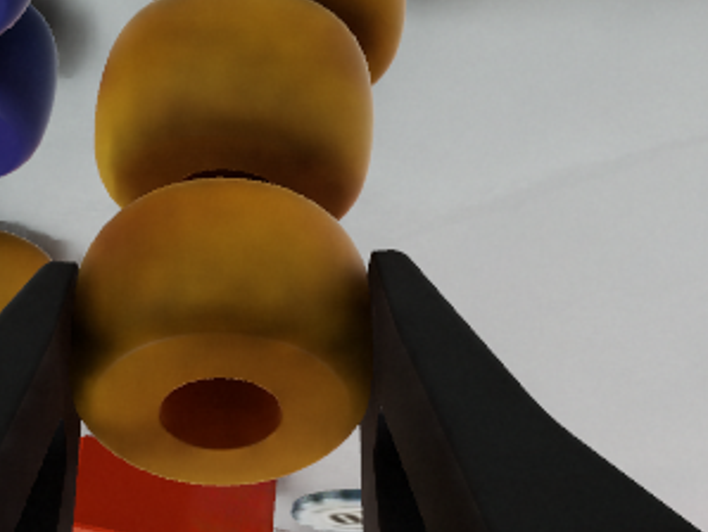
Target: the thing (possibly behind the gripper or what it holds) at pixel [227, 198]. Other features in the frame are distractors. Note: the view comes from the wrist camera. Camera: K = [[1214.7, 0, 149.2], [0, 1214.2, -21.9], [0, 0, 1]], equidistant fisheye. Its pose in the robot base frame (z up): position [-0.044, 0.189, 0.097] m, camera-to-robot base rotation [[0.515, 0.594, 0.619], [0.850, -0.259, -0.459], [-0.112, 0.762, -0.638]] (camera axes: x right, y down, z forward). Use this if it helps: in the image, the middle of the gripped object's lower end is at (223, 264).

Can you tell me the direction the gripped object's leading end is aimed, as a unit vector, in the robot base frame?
[0.22, -0.19, -0.96]
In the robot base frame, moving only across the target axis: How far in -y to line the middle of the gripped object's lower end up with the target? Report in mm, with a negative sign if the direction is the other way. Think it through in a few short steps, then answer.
Move right ≈ -0.2 mm, along [0.51, 0.86, 0.00]
Move away from the camera ≈ -2.2 mm, along [0.86, -0.51, 0.00]
y: -0.2 × 0.86 + -2.2 × -0.51 = 1.0 mm
So: -1.0
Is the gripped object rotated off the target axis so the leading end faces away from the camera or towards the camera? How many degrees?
17 deg away
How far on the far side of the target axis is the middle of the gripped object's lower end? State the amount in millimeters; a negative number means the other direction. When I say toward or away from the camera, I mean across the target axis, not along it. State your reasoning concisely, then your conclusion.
Leading end at (223, 264), target at (227, 198)
Gap along the axis ≈ 6.3 mm
Pushed straight on, it lands at (228, 209)
Its miss has a component of 10.9 px away from the camera
Scale that way ≈ 4.91 px/mm
Offset = 10.9 / 4.91 = 2.2 mm
So: 2.2
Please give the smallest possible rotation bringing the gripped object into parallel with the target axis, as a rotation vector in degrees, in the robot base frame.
[11, 13, 0]
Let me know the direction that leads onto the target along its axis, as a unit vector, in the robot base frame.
[0.00, 0.00, -1.00]
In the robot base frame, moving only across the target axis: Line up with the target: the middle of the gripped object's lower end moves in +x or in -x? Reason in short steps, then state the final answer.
Move right ≈ -0.2 mm, along [0.51, 0.86, 0.00]
Move away from the camera ≈ -2.2 mm, along [0.86, -0.51, 0.00]
x: -0.2 × 0.51 + -2.2 × 0.86 = -2.0 mm
So: -x
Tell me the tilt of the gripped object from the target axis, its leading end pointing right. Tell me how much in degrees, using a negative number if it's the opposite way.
-3
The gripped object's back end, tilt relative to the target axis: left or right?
right
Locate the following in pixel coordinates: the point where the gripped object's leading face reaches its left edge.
(91, 257)
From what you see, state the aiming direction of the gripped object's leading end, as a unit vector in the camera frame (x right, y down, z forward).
[0.06, -0.55, 0.84]
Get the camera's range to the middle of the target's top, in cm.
12.1 cm
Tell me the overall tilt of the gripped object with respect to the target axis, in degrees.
17
